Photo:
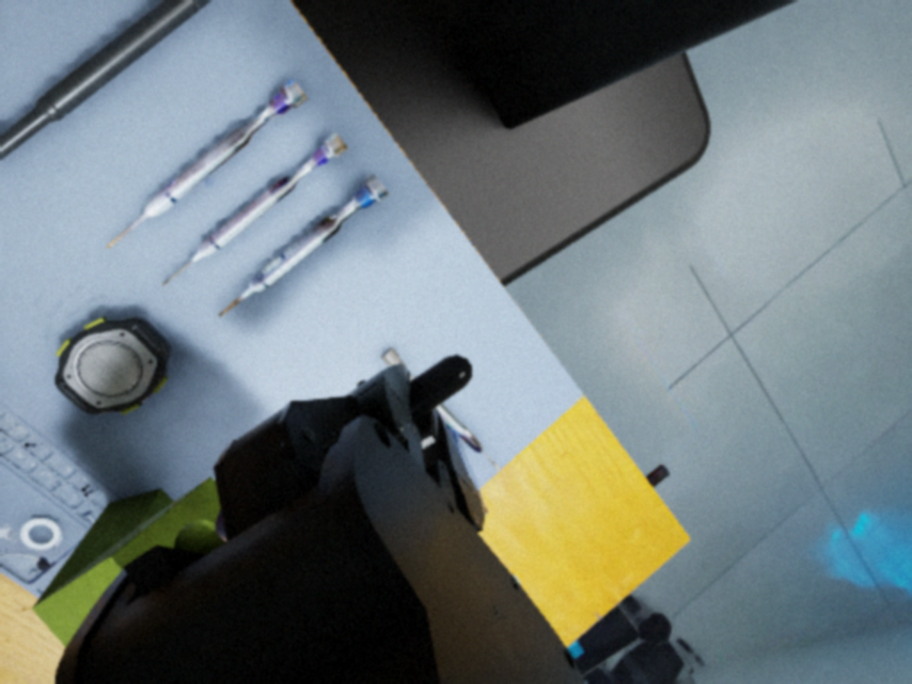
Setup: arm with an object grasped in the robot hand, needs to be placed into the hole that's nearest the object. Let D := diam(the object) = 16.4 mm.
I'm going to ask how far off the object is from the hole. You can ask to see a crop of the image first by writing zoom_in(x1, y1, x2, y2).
zoom_in(90, 470, 270, 650)
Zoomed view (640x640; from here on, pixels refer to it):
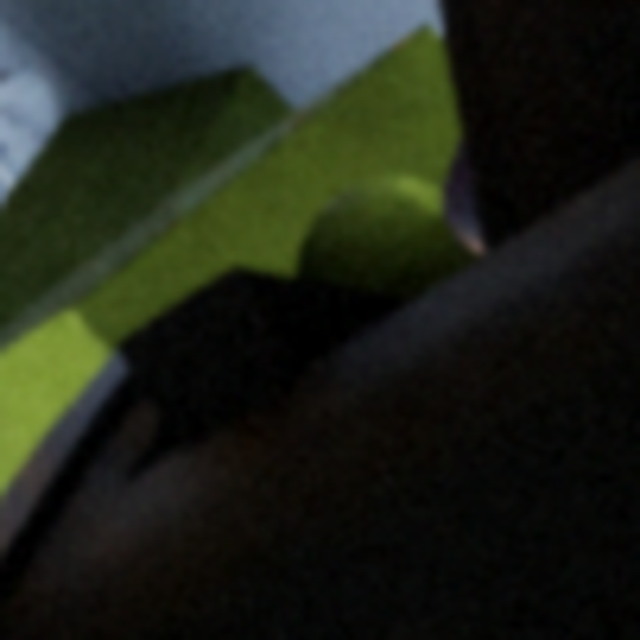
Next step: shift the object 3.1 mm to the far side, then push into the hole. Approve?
Not yet. Tilt the object's rear end 3.4 deg toward the bottom of the picture and 21.8 deg to the near side, pivoting on its leading end. Then make that move, and push it straight in.
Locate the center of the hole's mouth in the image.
[399, 281]
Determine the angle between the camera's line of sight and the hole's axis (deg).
35.8 deg
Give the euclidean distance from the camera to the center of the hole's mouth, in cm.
23.8 cm
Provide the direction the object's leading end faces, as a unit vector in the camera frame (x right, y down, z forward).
[-0.82, 0.57, 0.03]
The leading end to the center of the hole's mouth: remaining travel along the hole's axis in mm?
18.0 mm
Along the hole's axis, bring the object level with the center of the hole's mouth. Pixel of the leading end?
[365, 279]
